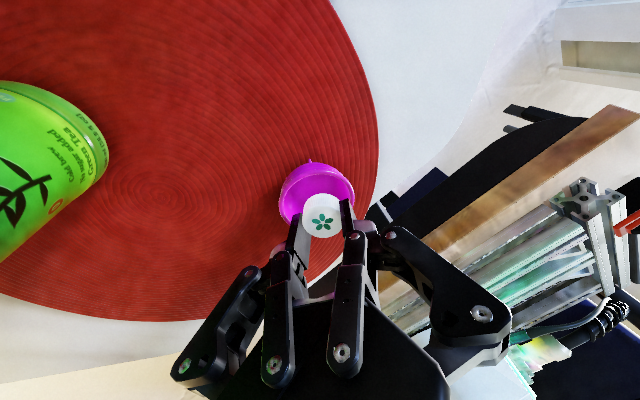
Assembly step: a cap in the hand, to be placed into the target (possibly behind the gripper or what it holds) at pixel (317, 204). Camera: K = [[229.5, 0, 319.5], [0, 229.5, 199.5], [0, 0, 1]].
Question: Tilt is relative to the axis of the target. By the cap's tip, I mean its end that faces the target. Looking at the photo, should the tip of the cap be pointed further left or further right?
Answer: It should be pointed further left.
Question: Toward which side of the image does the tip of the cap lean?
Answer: Right
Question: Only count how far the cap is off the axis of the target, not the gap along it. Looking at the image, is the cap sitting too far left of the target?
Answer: No
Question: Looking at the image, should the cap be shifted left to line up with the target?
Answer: Yes
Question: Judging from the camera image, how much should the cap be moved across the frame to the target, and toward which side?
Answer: 2.7 mm toward the left
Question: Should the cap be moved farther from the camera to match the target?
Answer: No
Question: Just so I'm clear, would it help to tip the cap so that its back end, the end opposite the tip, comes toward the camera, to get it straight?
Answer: No
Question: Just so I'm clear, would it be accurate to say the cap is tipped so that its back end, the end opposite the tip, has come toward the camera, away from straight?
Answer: Yes
